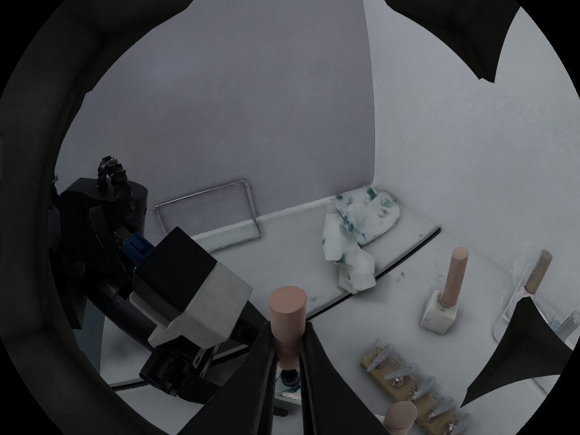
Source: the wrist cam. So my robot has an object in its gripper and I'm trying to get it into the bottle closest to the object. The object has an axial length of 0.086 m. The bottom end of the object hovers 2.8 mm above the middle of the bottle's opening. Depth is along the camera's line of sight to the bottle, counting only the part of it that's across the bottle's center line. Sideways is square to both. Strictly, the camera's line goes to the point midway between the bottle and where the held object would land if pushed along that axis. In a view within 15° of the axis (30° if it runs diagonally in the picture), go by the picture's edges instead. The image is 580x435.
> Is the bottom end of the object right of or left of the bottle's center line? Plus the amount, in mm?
Right, 1.0 mm

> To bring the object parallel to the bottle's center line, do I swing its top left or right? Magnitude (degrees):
Left, 6°

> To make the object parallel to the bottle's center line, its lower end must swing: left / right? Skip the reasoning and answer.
Right

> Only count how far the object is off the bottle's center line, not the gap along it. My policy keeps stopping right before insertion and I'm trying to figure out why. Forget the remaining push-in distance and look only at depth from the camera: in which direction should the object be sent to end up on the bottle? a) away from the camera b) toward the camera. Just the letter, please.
b
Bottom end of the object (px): [288, 370]
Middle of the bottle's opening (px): [288, 374]
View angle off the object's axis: 17°
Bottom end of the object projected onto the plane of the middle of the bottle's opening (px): [289, 371]
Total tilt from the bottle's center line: 6°
